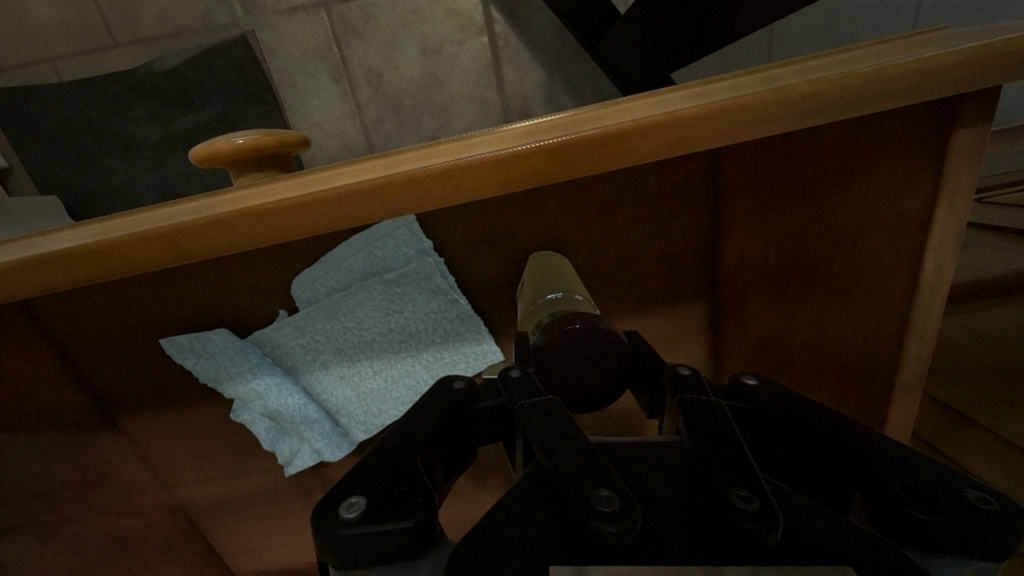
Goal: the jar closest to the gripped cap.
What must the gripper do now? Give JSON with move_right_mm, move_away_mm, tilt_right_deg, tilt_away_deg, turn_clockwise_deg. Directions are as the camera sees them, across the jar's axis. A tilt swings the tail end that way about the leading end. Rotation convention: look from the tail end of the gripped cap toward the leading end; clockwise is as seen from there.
{"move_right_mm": -3.4, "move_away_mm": -3.8, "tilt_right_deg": 1, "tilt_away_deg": -1, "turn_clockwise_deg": 0}
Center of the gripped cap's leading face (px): (577, 356)
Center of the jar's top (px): (565, 344)
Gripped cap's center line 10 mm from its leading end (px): (581, 369)
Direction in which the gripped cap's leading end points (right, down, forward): [-0.01, -0.37, 0.93]
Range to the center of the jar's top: 16.7 cm
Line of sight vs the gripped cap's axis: 34.1°
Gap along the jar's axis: 7 mm
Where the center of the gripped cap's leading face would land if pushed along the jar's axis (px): (574, 348)
